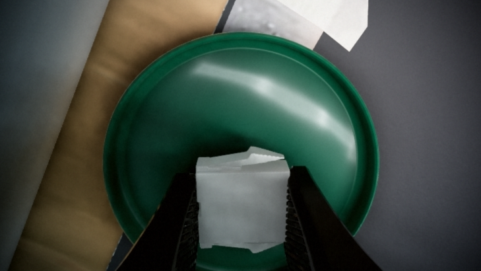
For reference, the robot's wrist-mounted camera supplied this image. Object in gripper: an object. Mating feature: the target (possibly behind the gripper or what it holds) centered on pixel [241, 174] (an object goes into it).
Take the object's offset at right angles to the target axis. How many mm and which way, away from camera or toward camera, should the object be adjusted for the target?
4.1 mm toward the camera.
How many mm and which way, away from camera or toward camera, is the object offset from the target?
4.1 mm away from the camera.
